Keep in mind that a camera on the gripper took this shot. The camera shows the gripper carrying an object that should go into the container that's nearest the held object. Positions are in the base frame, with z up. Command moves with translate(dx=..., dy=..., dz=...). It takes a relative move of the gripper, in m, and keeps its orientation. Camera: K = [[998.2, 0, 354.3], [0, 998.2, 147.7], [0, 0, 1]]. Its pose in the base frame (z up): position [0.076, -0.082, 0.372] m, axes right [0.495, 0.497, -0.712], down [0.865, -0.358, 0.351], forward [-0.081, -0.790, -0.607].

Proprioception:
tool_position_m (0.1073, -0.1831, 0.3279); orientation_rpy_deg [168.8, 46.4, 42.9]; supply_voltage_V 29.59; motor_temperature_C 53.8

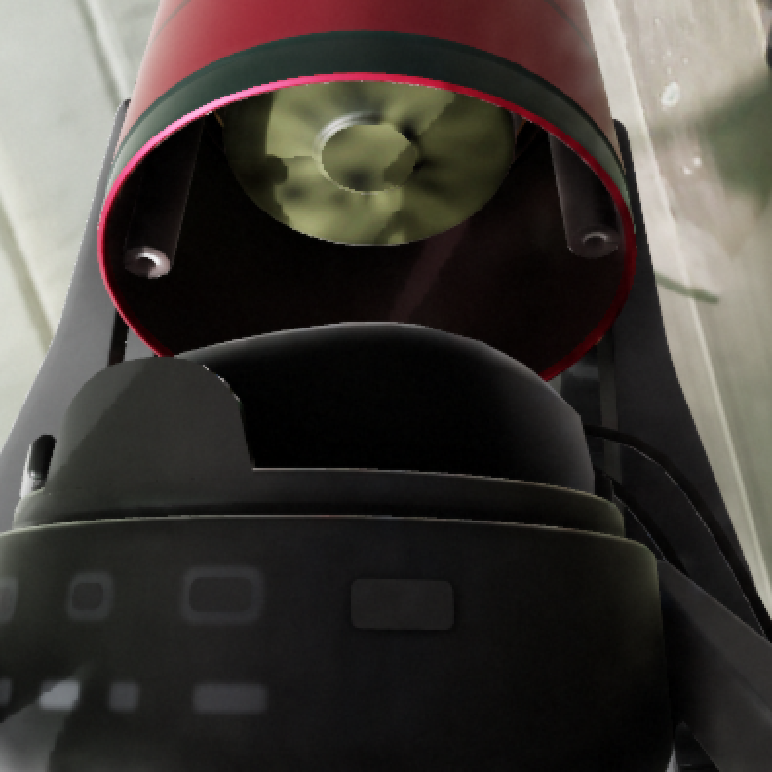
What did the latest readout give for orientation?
[168.8, 46.4, 42.9]
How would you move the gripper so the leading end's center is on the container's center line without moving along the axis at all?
translate(dx=0.0004, dy=0.0000, dz=-0.0004)
